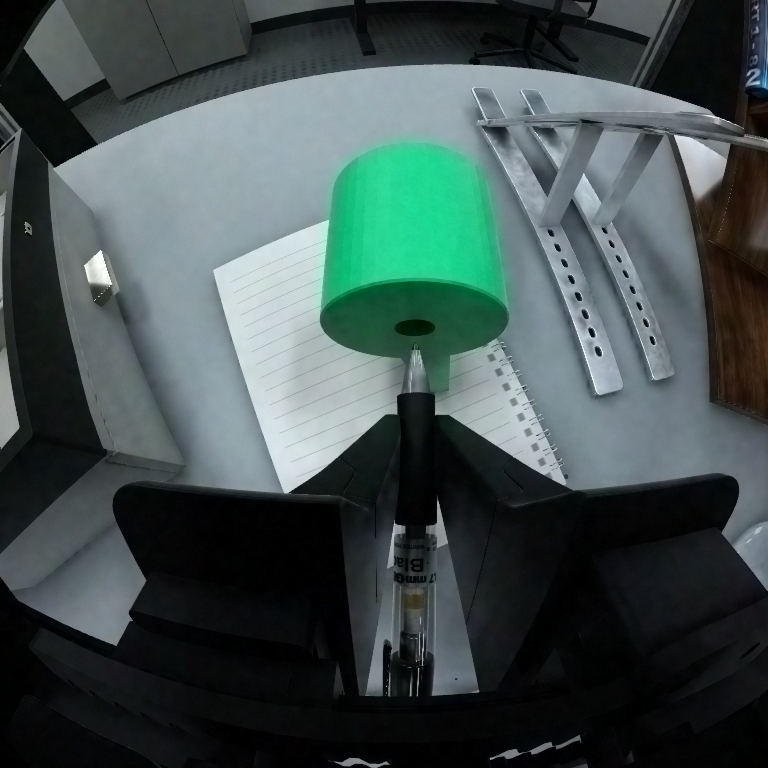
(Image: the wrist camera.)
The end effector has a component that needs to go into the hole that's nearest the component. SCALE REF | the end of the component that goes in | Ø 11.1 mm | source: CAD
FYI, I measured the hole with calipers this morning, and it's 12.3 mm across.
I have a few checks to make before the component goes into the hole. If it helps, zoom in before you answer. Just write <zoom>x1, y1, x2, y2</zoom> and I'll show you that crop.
<zoom>330, 290, 520, 480</zoom>
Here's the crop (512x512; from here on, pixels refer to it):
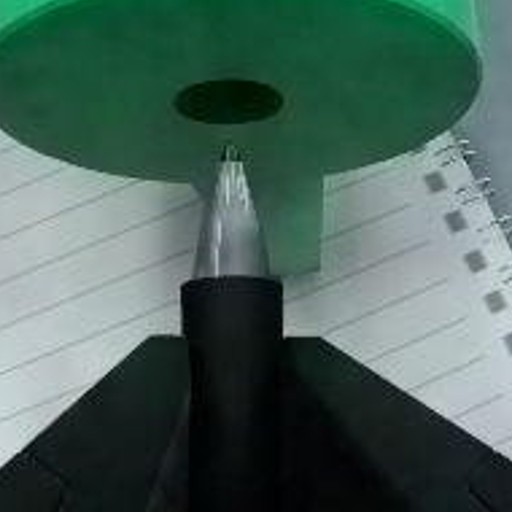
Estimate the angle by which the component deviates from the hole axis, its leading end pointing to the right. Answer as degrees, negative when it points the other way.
0.2
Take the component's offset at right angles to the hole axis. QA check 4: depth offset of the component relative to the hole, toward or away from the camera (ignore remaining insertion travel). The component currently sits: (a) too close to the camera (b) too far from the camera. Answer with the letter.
b
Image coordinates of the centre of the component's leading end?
[230, 141]
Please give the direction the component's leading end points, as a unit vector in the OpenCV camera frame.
[0.01, -0.97, 0.25]
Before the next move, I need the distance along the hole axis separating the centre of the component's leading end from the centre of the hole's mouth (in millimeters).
3 mm
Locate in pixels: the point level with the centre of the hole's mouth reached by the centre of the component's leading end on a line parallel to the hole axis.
[230, 119]
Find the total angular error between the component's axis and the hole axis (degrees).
0.9°
